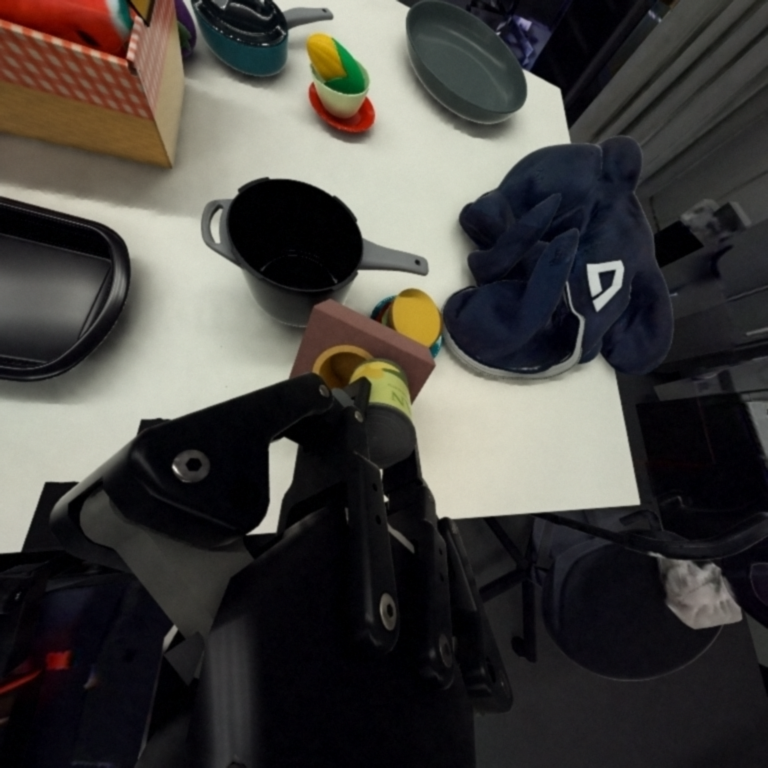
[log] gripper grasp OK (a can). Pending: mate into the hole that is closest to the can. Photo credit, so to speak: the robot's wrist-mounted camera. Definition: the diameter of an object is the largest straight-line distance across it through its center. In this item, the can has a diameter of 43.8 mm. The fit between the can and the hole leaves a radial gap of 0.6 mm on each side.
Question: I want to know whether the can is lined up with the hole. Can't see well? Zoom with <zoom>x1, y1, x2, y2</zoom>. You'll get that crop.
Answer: <zoom>270, 260, 500, 490</zoom>
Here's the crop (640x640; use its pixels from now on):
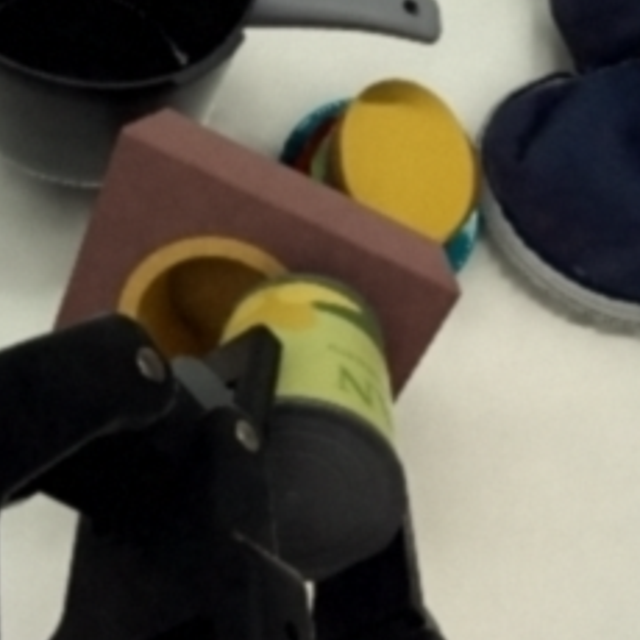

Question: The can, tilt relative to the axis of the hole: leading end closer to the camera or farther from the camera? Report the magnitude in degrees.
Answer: closer, 2 degrees

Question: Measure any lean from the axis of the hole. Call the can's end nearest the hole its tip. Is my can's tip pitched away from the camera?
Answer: No.

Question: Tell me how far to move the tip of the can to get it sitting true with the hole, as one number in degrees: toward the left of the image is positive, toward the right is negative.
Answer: -3°

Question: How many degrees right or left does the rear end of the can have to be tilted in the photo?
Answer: 3° left.

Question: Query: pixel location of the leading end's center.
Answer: (302, 349)

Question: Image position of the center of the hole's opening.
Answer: (216, 334)

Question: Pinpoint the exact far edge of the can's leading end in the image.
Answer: (280, 414)

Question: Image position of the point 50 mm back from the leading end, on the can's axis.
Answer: (294, 464)

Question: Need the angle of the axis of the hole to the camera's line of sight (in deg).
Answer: 26 degrees

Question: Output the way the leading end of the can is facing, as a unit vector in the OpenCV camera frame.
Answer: [0.02, -0.46, 0.89]

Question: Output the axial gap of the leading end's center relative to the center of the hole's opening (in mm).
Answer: 4.9 mm

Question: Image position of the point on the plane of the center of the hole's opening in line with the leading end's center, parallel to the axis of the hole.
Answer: (303, 341)

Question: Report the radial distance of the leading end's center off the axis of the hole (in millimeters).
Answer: 24.0 mm
